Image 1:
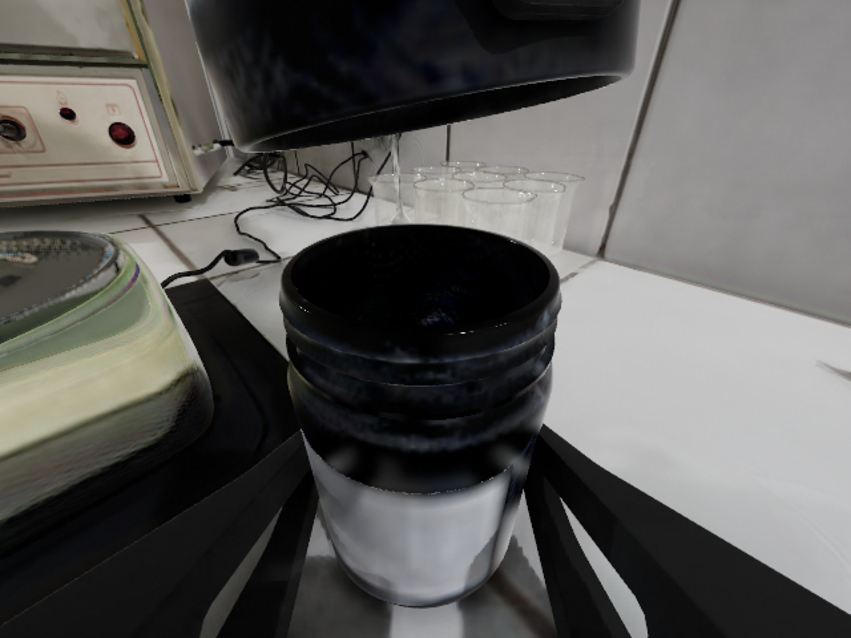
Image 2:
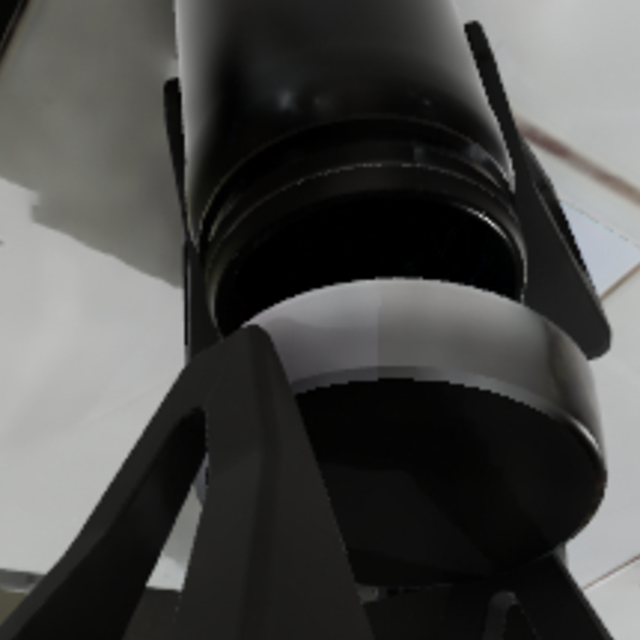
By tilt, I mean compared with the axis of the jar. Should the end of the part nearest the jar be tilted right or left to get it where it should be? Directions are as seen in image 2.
left
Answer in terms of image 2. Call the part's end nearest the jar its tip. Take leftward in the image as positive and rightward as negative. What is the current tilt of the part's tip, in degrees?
-9.9°
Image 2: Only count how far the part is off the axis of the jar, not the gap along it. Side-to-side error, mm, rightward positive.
1 mm
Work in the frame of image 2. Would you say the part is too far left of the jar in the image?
No
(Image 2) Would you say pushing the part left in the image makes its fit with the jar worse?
No
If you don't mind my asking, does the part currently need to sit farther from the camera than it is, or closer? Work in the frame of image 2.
farther
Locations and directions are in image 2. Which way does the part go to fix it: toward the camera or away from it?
Away from the camera, 2 mm.
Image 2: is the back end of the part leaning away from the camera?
no
